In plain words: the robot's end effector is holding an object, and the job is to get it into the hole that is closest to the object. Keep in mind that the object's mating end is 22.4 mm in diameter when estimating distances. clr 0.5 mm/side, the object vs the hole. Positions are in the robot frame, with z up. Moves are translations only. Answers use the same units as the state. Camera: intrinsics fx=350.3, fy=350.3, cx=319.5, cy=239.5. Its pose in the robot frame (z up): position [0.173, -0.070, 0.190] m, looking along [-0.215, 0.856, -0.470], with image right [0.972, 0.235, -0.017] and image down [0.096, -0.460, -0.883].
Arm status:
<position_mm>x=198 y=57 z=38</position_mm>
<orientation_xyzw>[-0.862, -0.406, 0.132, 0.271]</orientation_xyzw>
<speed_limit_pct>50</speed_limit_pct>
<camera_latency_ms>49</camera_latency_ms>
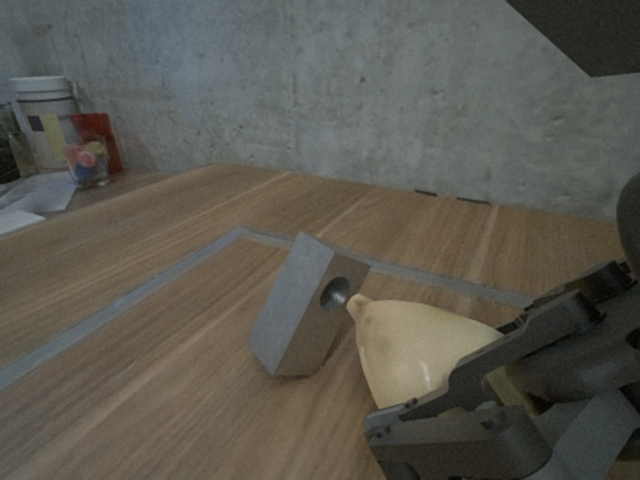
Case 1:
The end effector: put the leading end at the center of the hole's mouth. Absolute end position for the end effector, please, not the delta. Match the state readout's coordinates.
x=186 y=62 z=38
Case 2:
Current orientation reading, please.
[-0.862, -0.406, 0.132, 0.271]
